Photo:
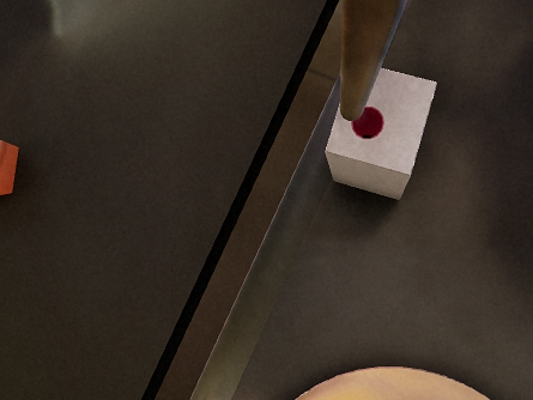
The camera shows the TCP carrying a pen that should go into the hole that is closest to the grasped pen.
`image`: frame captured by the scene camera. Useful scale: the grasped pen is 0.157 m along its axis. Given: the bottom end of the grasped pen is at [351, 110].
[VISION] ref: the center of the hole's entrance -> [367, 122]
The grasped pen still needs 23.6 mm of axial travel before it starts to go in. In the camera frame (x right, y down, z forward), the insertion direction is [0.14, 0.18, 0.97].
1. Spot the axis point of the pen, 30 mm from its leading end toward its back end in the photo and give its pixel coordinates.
[363, 51]
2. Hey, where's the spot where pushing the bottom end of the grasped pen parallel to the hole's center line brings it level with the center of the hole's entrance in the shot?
[353, 138]
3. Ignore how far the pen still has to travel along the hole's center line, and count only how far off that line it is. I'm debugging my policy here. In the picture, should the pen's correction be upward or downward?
Upward
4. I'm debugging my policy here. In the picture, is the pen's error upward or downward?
Downward
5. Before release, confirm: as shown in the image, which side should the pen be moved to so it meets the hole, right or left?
Right
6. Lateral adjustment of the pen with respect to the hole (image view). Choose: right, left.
Right
